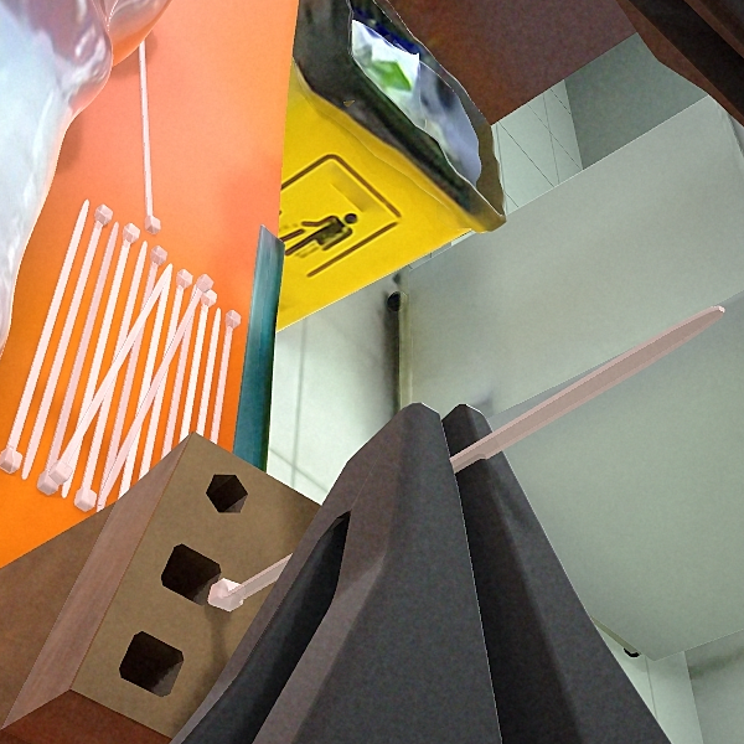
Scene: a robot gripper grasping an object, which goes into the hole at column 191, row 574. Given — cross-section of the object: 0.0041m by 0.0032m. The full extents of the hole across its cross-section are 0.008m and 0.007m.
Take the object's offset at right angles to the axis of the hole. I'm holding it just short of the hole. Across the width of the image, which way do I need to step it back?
To the left.
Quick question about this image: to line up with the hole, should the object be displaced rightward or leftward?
It should be displaced leftward.
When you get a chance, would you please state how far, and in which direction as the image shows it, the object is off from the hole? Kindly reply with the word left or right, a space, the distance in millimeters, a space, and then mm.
right 4 mm
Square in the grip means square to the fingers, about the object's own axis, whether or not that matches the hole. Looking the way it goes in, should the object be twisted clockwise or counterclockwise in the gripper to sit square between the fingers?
It should be twisted clockwise in the gripper.
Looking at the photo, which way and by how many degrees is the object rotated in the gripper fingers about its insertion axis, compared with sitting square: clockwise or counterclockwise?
counterclockwise, 5°
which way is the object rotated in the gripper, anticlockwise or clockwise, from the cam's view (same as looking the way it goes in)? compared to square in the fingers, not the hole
anticlockwise
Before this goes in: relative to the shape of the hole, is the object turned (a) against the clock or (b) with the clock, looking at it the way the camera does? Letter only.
a
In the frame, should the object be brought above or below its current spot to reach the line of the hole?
Above
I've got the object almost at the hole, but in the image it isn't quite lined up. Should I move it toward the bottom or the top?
top
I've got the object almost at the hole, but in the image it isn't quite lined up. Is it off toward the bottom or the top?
bottom
